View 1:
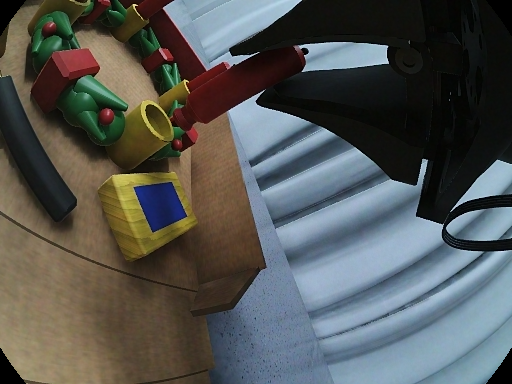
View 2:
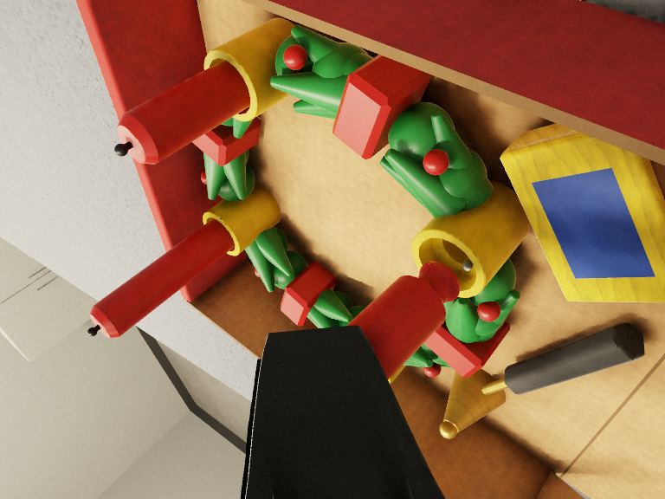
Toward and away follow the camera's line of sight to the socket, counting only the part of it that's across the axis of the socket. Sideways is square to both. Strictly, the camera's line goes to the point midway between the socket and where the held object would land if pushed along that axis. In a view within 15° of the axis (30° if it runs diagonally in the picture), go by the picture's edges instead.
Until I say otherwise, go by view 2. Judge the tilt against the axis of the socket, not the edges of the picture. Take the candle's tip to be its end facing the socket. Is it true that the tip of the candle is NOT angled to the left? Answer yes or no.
yes

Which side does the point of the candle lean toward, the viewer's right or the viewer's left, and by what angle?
The viewer's right, 3°

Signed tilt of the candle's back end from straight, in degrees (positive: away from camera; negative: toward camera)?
+2°

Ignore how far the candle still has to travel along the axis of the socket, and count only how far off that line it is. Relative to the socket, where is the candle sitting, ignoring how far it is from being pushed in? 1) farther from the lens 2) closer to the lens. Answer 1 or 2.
2

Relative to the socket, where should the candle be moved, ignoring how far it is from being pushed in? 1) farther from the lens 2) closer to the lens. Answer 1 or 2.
1

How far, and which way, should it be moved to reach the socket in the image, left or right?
1.7 mm left

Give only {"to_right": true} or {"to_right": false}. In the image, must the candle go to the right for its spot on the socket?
{"to_right": false}
